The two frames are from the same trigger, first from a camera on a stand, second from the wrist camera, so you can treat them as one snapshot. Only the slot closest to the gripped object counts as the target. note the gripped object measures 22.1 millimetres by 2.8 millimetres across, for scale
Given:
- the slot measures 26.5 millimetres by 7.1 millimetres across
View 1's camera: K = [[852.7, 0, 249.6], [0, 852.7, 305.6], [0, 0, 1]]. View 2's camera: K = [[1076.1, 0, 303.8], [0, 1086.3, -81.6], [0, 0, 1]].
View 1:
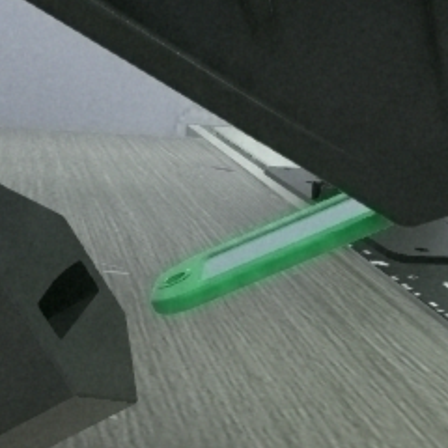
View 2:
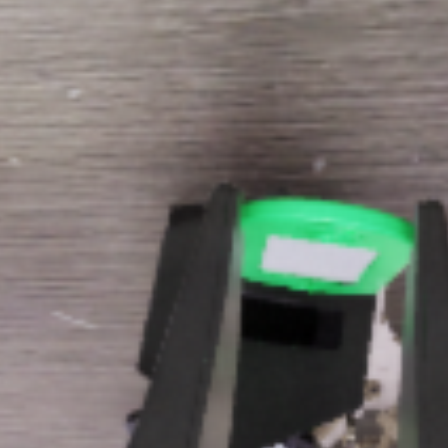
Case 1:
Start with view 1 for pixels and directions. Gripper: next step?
Swing the gripped object's rear end 5 deg up in the image and 5 deg towards the camera, pivoting on its leading end. Move the gripped object 6.5 mm up in the image and 3.0 mm away from the camera. Then slide it straight in.

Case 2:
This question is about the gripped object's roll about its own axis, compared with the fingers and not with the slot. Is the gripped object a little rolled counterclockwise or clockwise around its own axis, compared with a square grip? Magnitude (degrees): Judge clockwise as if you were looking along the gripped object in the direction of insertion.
Clockwise, 2 deg
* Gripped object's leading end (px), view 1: x=154, y=296
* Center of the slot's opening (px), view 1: x=70, y=294
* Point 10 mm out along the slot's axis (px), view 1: x=122, y=266
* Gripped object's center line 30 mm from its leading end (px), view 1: x=334, y=220
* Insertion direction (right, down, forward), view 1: [-0.87, 0.45, 0.19]
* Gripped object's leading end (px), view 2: x=302, y=281
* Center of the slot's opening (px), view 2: x=262, y=317
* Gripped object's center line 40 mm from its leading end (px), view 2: x=329, y=230
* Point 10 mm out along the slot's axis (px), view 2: x=268, y=317
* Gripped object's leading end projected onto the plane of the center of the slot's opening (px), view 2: x=292, y=283
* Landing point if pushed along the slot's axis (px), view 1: x=84, y=333

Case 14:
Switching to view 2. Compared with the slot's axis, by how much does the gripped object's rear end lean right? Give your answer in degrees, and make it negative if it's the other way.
-3

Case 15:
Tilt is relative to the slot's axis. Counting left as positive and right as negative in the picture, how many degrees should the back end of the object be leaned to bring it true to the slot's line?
-3°
